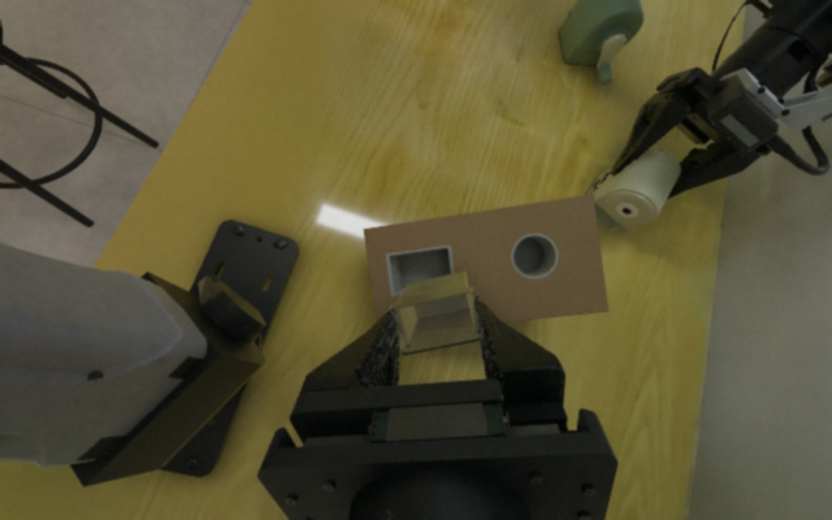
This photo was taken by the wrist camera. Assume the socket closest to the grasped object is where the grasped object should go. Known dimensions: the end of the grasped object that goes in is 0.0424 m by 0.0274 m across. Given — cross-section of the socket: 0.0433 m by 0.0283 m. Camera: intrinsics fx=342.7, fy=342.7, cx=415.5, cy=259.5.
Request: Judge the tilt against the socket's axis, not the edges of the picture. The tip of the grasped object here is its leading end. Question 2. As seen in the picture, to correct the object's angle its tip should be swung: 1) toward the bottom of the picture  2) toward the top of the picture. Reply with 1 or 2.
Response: 1

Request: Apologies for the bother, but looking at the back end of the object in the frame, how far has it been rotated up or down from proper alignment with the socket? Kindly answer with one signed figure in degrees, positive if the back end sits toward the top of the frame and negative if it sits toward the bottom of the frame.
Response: -8°

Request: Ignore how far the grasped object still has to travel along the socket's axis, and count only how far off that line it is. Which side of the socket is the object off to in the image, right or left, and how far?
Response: Right, 14.9 mm

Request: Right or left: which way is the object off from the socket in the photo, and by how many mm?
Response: Right, 14.9 mm

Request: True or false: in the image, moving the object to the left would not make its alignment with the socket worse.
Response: True

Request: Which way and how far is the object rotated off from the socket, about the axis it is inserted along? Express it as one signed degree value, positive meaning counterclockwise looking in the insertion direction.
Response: +6°

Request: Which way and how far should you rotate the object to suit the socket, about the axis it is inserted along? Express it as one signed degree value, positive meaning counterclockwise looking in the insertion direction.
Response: -6°

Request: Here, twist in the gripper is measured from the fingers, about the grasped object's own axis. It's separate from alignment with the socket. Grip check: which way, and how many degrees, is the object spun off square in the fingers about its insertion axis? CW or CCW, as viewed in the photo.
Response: CCW 7°

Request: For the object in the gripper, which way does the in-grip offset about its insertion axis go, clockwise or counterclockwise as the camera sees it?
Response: counterclockwise

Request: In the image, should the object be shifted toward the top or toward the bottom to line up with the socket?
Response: Toward the top
